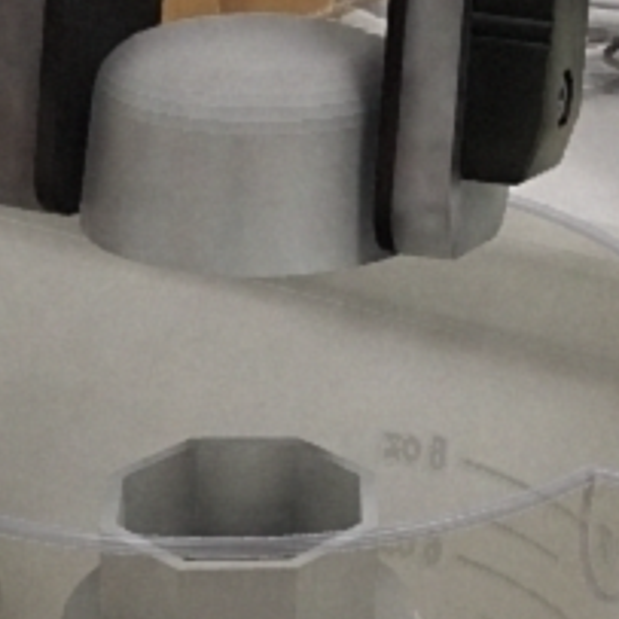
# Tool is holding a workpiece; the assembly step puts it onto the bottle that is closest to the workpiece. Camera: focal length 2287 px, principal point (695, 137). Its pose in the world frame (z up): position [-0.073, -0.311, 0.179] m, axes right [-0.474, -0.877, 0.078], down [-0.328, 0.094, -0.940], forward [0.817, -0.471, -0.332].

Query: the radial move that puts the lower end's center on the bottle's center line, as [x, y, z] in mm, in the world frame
[-6.2, 3.5, 0.0]

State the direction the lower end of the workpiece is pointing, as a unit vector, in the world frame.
[-0.06, 0.00, -1.00]

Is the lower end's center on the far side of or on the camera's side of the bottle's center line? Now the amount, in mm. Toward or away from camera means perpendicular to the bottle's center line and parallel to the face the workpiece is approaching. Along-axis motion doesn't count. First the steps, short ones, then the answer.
Lower end at (262, 215), bottle at (242, 499)
Gap along the axis ≈ 25.3 mm
Pushed straight on, it lands at (258, 463)
Its miss has a component of 35.9 px away from the camera
Scale that way ≈ 5.15 px/mm
Offset = 35.9 / 5.15 = 7.0 mm
=> far side, 7.0 mm

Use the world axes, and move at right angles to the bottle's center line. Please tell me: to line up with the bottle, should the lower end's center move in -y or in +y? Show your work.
Move right ≈ -1.4 mm, along [-0.32, -0.95, 0.00]
Move away from the camera ≈ -7.0 mm, along [0.95, -0.32, 0.00]
y: -1.4 × -0.95 + -7.0 × -0.32 = 3.6 mm
=> +y

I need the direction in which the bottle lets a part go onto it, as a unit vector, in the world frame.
[0.00, 0.00, -1.00]

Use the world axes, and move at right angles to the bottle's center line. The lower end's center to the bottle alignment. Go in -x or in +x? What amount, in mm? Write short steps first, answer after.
Move right ≈ -1.4 mm, along [-0.32, -0.95, 0.00]
Move away from the camera ≈ -7.0 mm, along [0.95, -0.32, 0.00]
x: -1.4 × -0.32 + -7.0 × 0.95 = -6.2 mm
=> -x, 6.2 mm

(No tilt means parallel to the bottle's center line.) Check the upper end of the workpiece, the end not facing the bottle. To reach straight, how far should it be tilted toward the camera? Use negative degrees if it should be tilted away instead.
3°

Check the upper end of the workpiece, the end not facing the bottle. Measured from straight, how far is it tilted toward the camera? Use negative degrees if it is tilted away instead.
-3°

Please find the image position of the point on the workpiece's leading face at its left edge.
(79, 216)

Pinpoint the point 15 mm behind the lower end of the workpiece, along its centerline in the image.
(261, 55)

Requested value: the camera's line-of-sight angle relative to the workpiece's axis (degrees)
71 deg

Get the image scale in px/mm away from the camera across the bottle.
5.3

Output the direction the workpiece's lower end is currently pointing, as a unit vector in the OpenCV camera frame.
[-0.05, 0.96, 0.29]

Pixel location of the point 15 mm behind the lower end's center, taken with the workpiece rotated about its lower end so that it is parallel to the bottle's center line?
(264, 58)

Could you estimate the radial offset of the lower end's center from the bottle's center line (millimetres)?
7.1 mm
